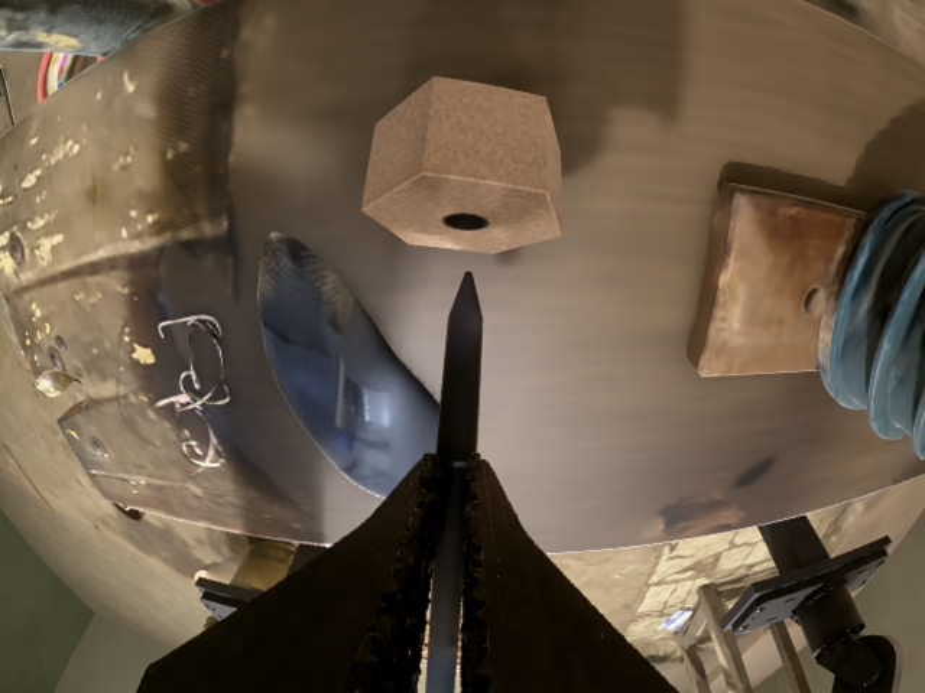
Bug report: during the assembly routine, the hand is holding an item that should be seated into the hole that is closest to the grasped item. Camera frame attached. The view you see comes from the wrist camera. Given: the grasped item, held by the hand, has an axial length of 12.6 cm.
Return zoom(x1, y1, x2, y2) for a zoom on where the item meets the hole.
zoom(310, 150, 570, 410)
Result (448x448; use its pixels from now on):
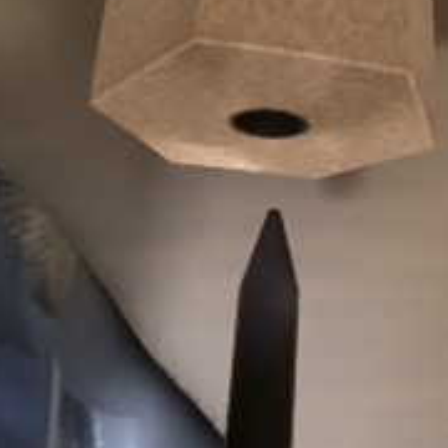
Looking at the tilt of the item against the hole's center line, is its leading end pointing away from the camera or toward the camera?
away
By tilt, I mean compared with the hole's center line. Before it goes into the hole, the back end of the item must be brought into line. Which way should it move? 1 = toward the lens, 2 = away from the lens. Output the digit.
2
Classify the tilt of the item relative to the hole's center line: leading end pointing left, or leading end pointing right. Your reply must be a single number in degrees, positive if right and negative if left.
0
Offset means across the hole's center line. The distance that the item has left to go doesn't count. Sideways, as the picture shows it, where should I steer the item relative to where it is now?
Further left
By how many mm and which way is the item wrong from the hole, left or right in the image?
1.7 mm right
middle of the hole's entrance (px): (269, 124)
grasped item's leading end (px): (274, 211)
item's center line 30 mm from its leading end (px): (260, 408)
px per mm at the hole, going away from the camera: 2.4
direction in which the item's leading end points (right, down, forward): [0.07, -0.97, 0.24]
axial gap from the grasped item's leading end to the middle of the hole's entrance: 14.0 mm
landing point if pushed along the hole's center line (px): (279, 125)
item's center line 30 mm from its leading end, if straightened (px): (261, 411)
